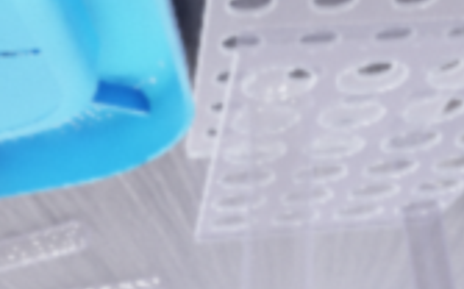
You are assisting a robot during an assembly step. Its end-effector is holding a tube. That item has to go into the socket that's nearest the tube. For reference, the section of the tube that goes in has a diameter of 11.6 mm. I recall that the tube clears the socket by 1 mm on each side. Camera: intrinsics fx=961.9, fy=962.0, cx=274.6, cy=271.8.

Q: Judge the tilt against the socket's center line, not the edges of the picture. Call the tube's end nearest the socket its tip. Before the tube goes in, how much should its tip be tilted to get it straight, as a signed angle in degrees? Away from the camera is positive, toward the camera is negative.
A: -16°
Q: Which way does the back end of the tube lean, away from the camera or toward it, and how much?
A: Toward the camera, 16 degrees.
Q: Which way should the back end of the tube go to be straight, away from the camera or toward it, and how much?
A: Away from the camera, 16 degrees.
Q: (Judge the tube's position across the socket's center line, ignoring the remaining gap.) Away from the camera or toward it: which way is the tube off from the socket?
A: toward
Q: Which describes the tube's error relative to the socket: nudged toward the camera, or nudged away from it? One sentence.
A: It's nudged toward the camera.
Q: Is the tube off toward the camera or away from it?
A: toward
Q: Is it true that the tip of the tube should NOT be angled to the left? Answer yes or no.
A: no
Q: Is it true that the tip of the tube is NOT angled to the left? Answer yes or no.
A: yes
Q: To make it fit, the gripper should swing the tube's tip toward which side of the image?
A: Left
